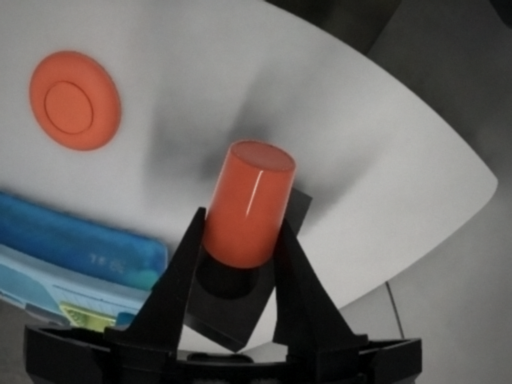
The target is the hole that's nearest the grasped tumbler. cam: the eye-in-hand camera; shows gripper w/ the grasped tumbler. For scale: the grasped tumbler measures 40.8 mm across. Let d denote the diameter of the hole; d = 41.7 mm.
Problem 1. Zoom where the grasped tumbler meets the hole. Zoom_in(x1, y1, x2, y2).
zoom_in(80, 130, 330, 380)
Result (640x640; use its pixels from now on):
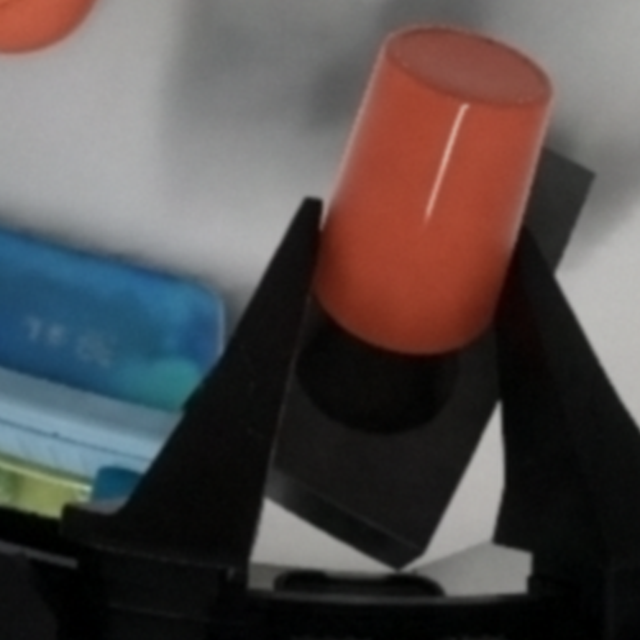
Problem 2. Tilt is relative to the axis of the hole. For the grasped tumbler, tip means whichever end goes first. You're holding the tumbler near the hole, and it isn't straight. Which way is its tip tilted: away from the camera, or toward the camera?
toward
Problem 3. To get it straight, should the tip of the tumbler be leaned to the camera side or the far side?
Lean it 11° to the far side.
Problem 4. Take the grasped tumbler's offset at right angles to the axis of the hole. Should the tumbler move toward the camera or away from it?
toward
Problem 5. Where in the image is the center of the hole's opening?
[377, 355]
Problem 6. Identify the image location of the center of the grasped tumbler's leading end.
[404, 281]
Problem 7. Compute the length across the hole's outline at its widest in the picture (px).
170
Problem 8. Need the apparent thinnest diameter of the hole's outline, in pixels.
146
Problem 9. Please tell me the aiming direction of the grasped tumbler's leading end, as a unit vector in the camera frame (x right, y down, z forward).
[-0.25, 0.81, 0.52]
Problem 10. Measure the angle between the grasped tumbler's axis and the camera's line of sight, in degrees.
47
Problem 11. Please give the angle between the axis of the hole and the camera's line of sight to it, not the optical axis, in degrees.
29
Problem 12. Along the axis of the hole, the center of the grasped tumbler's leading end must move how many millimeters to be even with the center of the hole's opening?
27.1 mm
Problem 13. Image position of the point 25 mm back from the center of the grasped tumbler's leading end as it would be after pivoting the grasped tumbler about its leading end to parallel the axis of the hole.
[432, 209]
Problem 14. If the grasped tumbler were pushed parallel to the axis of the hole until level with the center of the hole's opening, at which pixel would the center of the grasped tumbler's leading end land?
[382, 339]
